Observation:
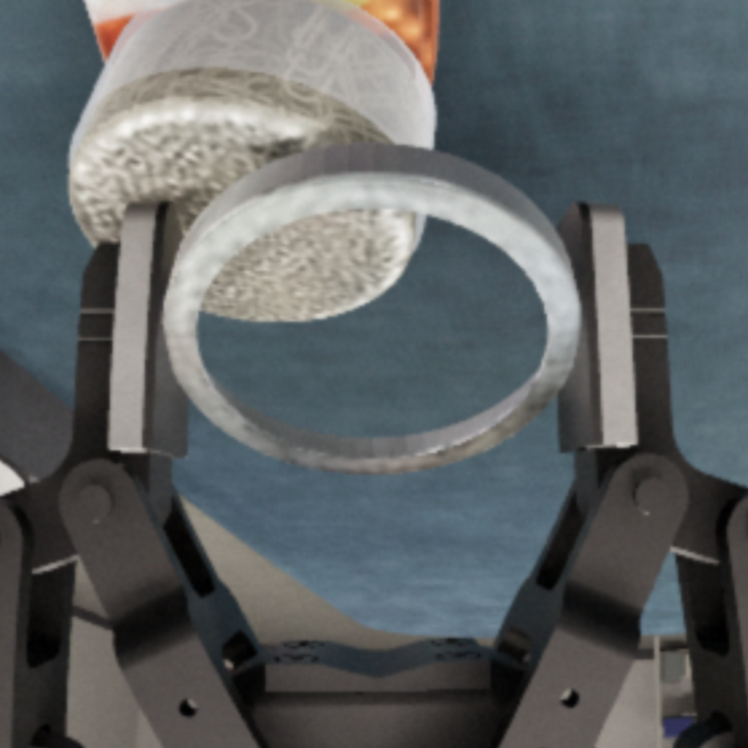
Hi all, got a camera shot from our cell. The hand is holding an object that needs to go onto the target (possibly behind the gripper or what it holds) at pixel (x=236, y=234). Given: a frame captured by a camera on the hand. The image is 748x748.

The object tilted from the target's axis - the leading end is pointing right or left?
left
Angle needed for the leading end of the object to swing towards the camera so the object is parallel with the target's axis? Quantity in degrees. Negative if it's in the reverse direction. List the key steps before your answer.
If it were straight, the object would be seen about 59° from end-on
It's seen about 44° from end-on
Its tail end leans 59 - 44 = 15° closer to the camera, so its leading end points farther from the camera
Answer: 15
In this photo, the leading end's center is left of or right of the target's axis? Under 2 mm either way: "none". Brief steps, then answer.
Leading end at (372, 315), target at (236, 234)
Gap along the axis ≈ 9.5 mm
Pushed straight on, it lands at (378, 265)
Its miss has a component of 145.9 px right
Scale that way ≈ 6.31 px/mm
Offset = 145.9 / 6.31 = 23.1 mm
Answer: right
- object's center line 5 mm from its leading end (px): (372, 338)
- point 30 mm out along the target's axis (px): (198, 409)
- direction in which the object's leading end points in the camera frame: [-0.10, -0.72, 0.69]
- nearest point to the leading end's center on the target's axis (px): (224, 285)
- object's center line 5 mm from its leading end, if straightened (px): (369, 344)
